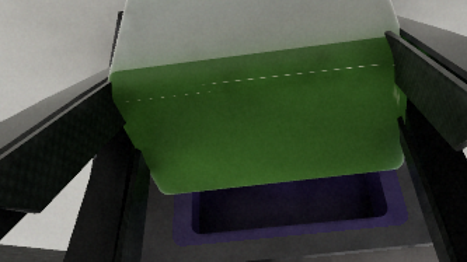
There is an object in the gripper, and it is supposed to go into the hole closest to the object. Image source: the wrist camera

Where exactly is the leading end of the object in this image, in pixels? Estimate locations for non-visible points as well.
[277, 130]
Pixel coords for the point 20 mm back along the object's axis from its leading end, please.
[264, 77]
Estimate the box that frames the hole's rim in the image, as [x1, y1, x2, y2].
[191, 124, 389, 235]
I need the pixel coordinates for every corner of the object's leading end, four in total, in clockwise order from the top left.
[172, 96], [378, 71], [404, 172], [160, 199]
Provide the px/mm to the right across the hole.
3.5
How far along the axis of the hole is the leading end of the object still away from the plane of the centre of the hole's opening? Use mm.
36.9 mm
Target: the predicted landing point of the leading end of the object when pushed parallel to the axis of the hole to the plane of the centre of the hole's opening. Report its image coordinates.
[278, 202]
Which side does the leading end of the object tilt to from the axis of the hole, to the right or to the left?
right
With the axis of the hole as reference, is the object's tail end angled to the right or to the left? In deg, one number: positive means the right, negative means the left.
-7
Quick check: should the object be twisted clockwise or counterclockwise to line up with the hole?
counterclockwise
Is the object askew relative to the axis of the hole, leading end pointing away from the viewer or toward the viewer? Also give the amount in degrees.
1 degree toward
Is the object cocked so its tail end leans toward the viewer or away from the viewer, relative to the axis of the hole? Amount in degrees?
1 degree away
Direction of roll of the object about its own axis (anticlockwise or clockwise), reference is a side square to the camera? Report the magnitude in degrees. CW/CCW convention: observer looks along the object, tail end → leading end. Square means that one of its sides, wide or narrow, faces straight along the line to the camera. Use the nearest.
8 degrees clockwise
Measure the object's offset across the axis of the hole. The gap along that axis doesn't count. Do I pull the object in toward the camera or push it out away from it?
Push it out away from the camera, 7.7 mm.
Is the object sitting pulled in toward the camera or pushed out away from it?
Pulled in toward the camera, 7.7 mm.
